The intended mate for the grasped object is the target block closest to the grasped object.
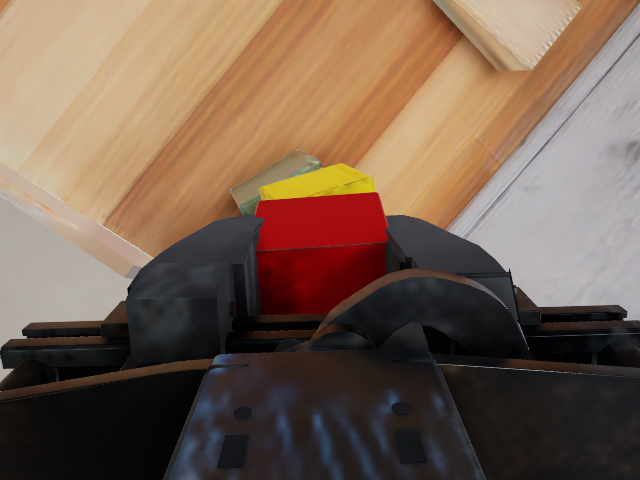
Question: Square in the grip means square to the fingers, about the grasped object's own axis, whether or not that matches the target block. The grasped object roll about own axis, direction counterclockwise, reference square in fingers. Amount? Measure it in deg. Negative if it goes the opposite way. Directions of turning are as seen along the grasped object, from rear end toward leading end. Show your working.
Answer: Across its leading end, its midline runs from (264, 251) to (380, 243)
Square in the fingers, that would run from (264, 249) to (380, 245)
So it's rolled about 3° counterclockwise
=> 3

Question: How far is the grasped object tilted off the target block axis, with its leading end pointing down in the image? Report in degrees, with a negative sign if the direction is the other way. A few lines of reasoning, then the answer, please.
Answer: Leading end at (322, 247)
20 mm back along its center line: (322, 286)
If it were straight, that would be at (346, 273)
The difference has a component of 13.0 px down in the image
At about 4.27 px/mm, that's 13.0 / 4.27 = 3.0 mm
Its rear end leans asin(3.0 / 20) = 9° that way, so its leading end points up in the image
=> -9

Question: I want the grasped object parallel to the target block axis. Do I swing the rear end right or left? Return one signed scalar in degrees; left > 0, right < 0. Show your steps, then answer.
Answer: Leading end at (322, 247)
20 mm back along its center line: (322, 286)
If it were straight, that would be at (346, 273)
The difference has a component of 22.7 px left
At about 4.36 px/mm, that's 22.7 / 4.36 = 5.2 mm
Its rear end leans asin(5.2 / 20) = 15° that way, so its leading end points right
=> -15

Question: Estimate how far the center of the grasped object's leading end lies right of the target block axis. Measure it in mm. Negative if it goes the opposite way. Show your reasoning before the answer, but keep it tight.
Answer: Leading end at (322, 247), target block at (338, 239)
Gap along the axis ≈ 13.3 mm
Pushed straight on, it lands at (309, 233)
Its miss has a component of 29.0 px left
Scale that way ≈ 3.47 px/mm
Offset = 29.0 / 3.47 = 8.4 mm
=> -8.4

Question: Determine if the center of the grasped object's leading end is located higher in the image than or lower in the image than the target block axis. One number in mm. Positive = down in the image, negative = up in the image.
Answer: -2.3

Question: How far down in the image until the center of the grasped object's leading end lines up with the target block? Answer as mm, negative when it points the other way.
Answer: 2.3

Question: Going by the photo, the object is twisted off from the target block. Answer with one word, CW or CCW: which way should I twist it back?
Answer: CCW

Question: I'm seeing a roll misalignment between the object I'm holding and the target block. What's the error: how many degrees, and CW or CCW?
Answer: 8° CW

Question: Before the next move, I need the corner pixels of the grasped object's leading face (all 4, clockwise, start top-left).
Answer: (257, 200), (378, 191), (382, 291), (270, 298)

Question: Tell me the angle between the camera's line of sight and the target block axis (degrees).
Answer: 24°

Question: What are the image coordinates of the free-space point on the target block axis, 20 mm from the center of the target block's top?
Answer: (362, 261)

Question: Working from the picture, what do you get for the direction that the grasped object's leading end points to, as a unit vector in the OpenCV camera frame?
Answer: [0.00, -0.42, 0.91]
